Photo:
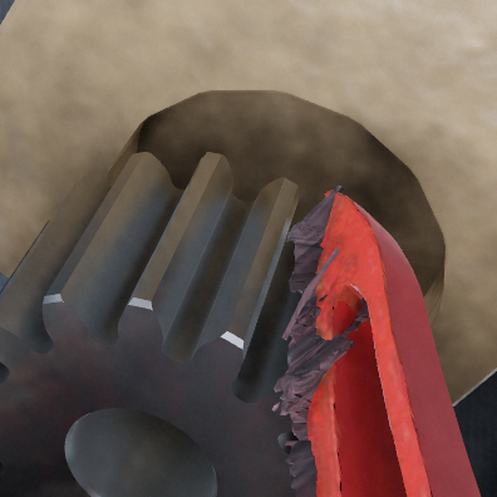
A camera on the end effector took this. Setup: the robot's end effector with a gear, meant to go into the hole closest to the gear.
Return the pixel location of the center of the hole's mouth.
[265, 248]

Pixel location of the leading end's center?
[208, 300]

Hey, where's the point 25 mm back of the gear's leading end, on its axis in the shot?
[141, 466]

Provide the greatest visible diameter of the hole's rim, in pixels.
356 px

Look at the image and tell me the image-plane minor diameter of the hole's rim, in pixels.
284 px

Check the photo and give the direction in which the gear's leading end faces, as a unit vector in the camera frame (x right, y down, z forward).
[0.28, -0.46, 0.84]

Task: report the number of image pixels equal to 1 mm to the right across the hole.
8.1

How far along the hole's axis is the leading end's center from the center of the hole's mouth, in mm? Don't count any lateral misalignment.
10 mm

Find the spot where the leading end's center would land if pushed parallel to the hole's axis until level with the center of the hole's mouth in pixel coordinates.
[232, 254]

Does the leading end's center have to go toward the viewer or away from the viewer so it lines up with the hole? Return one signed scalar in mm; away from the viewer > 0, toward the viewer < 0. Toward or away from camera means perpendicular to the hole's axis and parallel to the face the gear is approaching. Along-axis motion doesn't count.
-3

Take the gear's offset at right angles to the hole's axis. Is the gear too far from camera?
Yes

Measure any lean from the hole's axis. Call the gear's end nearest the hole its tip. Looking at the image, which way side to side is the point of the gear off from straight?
Left

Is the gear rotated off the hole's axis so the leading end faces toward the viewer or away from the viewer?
toward

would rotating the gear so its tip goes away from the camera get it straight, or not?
yes
